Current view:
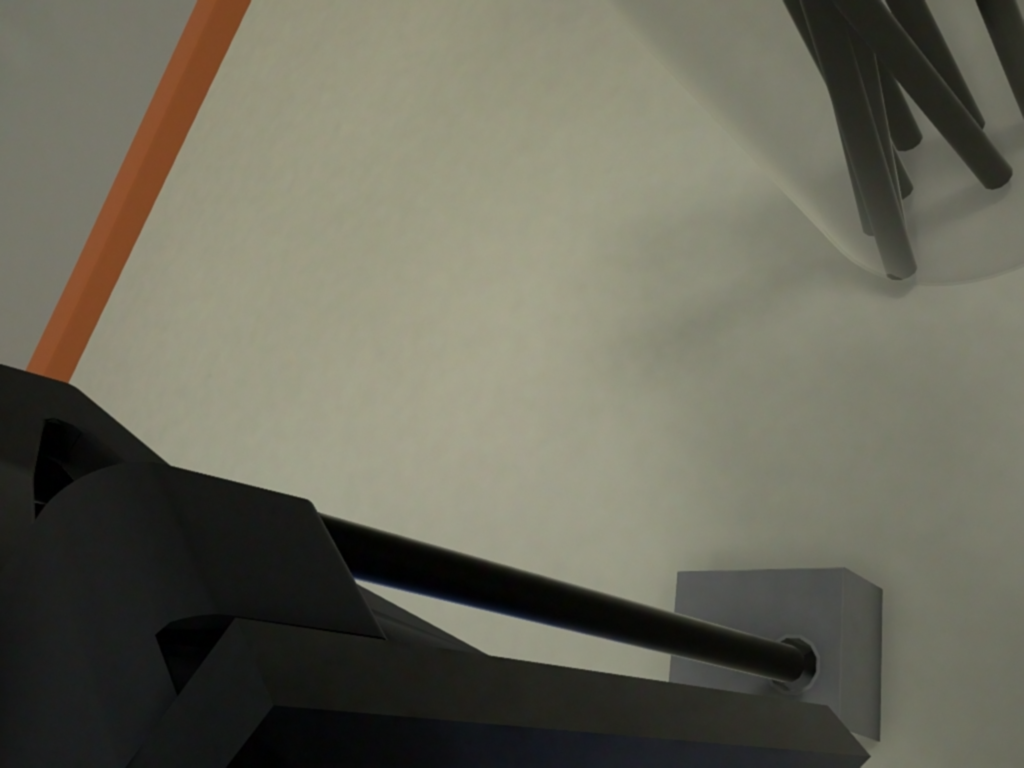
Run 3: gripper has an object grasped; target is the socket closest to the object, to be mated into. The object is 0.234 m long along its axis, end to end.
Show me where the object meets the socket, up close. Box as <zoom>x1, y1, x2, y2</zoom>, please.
<zoom>710, 580, 880, 750</zoom>
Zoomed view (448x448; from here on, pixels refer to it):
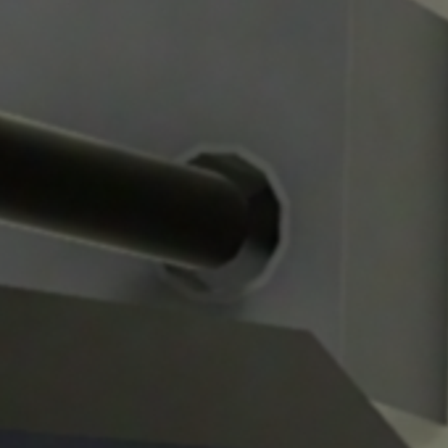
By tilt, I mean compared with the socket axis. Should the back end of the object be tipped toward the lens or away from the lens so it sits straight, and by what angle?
Toward the lens, 4°
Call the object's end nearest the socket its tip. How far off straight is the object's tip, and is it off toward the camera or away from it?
4°, toward the camera
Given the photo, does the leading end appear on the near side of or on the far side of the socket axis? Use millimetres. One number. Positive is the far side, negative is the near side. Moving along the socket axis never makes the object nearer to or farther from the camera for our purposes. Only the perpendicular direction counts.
-4.6
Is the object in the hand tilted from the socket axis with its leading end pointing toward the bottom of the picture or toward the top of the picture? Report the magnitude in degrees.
up, 4 deg
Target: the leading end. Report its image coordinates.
(206, 221)
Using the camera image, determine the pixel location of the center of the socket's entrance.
(215, 222)
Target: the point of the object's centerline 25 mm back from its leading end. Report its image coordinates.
(50, 180)
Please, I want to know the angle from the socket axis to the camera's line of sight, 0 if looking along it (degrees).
27 deg
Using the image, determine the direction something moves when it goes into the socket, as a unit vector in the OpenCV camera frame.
[0.61, 0.35, 0.71]
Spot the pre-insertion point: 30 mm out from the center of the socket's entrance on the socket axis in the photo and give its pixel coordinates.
(62, 160)
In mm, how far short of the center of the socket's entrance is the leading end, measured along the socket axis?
10.8 mm
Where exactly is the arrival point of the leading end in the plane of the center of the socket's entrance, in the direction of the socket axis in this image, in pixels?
(258, 241)
